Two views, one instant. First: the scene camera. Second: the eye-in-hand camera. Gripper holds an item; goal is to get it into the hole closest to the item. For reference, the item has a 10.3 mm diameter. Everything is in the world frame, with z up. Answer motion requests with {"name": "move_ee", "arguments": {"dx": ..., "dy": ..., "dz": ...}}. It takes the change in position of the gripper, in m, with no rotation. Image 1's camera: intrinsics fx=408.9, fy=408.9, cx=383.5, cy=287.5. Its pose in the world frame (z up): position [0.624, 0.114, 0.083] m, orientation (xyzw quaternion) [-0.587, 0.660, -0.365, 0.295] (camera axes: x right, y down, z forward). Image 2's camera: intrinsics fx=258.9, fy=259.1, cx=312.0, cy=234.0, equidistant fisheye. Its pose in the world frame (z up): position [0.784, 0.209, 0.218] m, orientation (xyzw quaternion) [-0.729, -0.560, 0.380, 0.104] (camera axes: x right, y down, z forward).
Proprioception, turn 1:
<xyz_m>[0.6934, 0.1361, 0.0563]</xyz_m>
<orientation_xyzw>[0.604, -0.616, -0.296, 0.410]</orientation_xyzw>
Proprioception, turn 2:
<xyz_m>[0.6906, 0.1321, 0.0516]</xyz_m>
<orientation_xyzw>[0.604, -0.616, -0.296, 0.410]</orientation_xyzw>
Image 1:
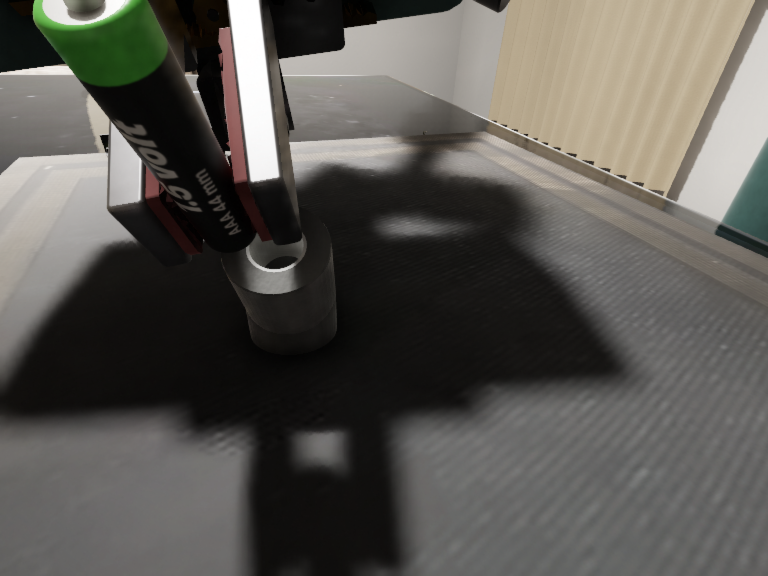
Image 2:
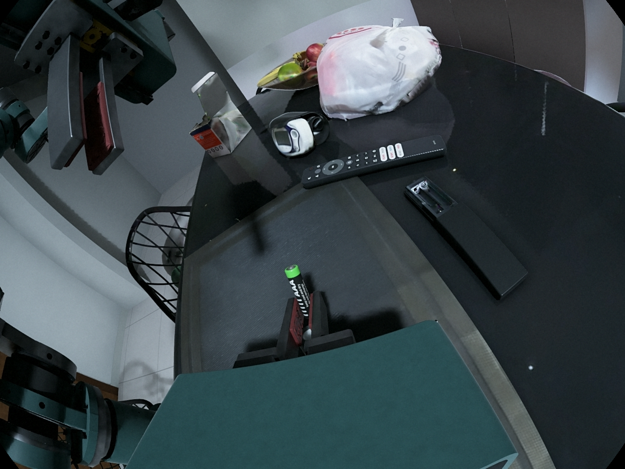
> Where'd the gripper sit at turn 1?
[0.6934, 0.1361, 0.0563]

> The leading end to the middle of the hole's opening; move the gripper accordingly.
{"name": "move_ee", "arguments": {"dx": 0.0116, "dy": -0.0065, "dz": -0.0098}}

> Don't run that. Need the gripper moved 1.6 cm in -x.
{"name": "move_ee", "arguments": {"dx": -0.0160, "dy": 0.0000, "dz": 0.0000}}
